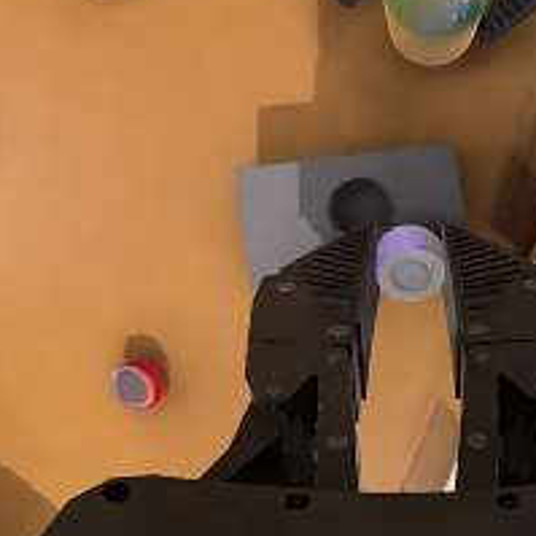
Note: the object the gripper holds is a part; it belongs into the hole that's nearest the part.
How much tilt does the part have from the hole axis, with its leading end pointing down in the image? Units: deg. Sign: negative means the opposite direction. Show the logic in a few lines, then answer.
Leading end at [409, 251]
10 mm back along its center line: [410, 266]
If it were straight, that would be at [409, 255]
The difference has a component of 11.2 px down in the image
At about 2.86 px/mm, that's 11.2 / 2.86 = 3.9 mm
Its back end leans asin(3.9 / 10) = 23° that way, so its leading end points up in the image
Answer: -23

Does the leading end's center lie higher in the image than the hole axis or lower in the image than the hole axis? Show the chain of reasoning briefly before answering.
Leading end at [409, 251], hole at [359, 209]
Gap along the axis ≈ 5.0 mm
Pushed straight in, it lands at [409, 249]
Its miss has a component of 39.3 px down in the image
Scale that way ≈ 2.69 px/mm
Offset = 39.3 / 2.69 = 14.6 mm
Answer: lower
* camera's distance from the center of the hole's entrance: 20.2 cm
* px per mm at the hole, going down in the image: 2.7
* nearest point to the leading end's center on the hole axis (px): [358, 210]
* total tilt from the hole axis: 23 degrees
